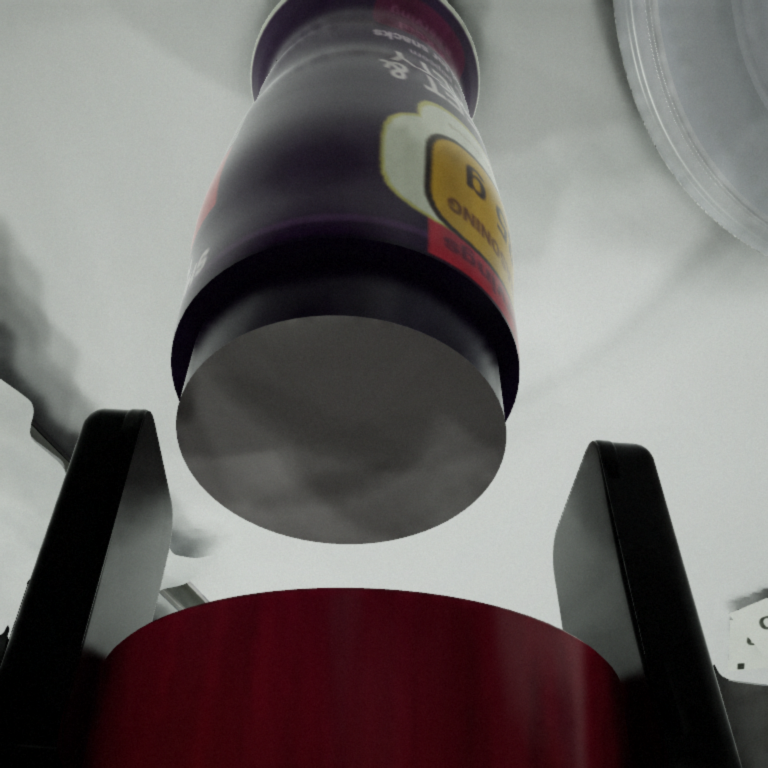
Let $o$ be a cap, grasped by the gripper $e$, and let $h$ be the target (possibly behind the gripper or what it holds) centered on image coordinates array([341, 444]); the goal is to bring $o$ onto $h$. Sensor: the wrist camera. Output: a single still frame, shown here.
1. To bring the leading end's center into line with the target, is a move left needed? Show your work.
Leading end at (361,703), target at (341,444)
Gap along the axis ≈ 34.6 mm
Pushed straight on, it lands at (369,448)
Its miss has a component of 28.5 px right
Scale that way ≈ 7.8 px/mm
Offset = 28.5 / 7.8 = 3.7 mm
Final answer: Yes

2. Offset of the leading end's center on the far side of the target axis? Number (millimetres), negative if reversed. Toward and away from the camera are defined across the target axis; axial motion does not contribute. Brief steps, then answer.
Leading end at (361,703), target at (341,444)
Gap along the axis ≈ 34.6 mm
Pushed straight on, it lands at (369,448)
Its miss has a component of 2.5 px away from the camera
Scale that way ≈ 5.33 px/mm
Offset = 2.5 / 5.33 = 0.5 mm
Final answer: 0.5

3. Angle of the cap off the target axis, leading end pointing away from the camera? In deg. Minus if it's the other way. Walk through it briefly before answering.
If it were straight, the cap would be seen about 63° from end-on
It's seen about 70° from end-on
Its rear end leans 70 - 63 = 7° away from the camera, so its leading end points towards the camera
Final answer: -7

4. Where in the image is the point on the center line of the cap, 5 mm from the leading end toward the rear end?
(359,755)

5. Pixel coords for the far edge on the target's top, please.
(338,544)

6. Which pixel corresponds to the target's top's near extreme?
(345,314)

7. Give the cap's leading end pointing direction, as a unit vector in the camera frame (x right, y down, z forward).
[0.02, -0.77, 0.64]

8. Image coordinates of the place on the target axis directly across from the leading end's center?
(324,699)
